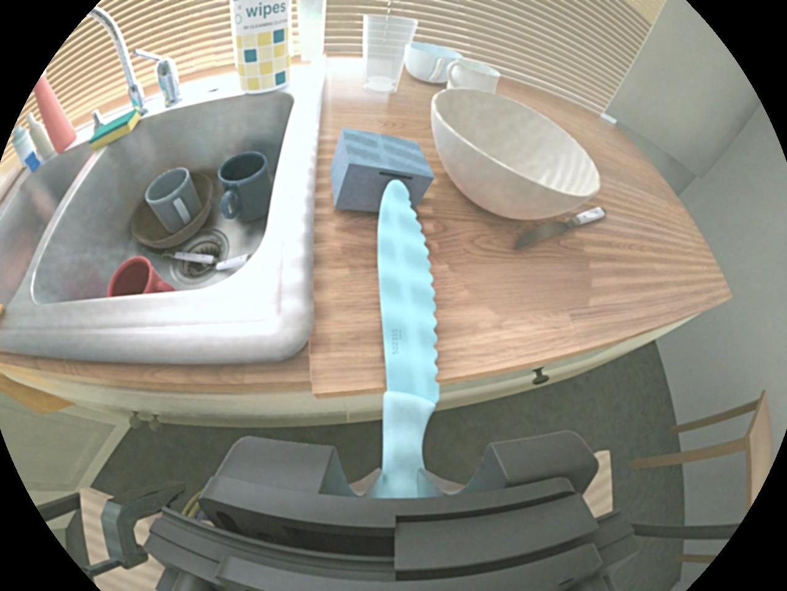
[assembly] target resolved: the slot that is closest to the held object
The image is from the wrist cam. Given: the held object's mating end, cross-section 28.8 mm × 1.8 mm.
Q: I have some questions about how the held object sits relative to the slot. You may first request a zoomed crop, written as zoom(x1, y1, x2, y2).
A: zoom(340, 150, 490, 300)
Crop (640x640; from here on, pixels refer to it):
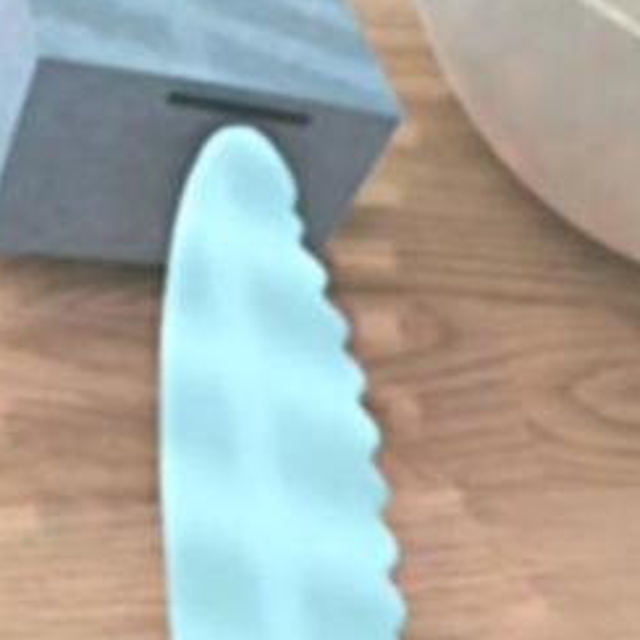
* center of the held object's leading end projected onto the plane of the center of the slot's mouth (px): (238, 110)
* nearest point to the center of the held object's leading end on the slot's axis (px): (248, 128)
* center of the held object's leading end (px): (245, 129)
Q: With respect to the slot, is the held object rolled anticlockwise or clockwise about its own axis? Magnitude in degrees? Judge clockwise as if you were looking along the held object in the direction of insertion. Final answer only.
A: 0°
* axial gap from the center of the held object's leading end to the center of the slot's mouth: 5.8 mm
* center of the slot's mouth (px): (241, 109)
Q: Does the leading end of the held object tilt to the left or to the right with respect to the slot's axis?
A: right
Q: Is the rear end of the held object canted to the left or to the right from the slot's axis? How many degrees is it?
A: left, 12°
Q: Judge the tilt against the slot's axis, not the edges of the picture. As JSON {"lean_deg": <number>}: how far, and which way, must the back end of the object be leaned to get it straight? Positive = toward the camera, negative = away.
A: {"lean_deg": 2}
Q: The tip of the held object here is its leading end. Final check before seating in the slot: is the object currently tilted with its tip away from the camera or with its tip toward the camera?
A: It is tilted with its tip 2° toward the camera.
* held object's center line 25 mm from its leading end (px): (249, 232)
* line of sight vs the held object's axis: 46°
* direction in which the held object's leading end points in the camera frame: [-0.02, -0.93, 0.36]
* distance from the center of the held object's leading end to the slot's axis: 0.6 mm
